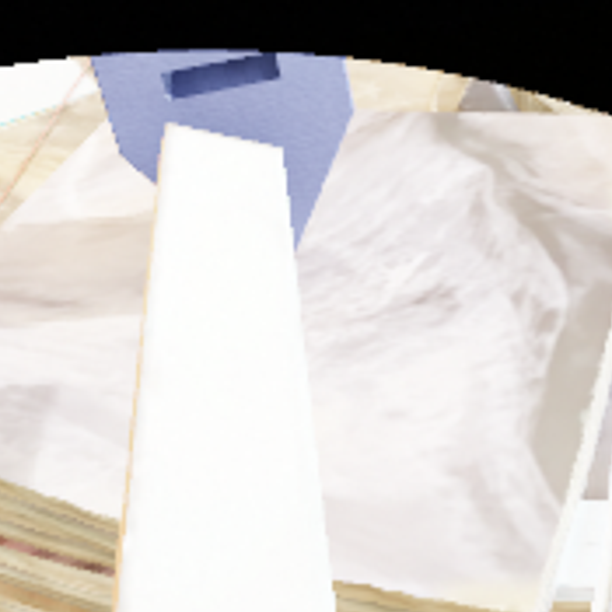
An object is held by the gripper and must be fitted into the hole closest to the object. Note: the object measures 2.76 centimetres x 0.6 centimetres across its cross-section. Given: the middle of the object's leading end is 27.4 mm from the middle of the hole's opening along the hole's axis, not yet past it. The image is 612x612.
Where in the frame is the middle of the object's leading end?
(221, 146)
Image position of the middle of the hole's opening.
(221, 76)
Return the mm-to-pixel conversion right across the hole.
3.9
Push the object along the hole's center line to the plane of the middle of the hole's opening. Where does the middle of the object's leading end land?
(221, 89)
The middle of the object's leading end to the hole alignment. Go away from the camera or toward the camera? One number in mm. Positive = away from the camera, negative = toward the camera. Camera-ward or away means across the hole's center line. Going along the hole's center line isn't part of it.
-4.1
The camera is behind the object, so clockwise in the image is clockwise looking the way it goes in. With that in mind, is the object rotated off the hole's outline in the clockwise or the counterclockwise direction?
It's rotated off in the clockwise direction.
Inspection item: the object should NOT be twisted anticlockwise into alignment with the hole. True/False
False
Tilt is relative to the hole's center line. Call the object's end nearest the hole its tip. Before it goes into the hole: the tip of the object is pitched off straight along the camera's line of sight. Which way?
Away from the lens
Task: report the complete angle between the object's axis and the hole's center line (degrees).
4.4°
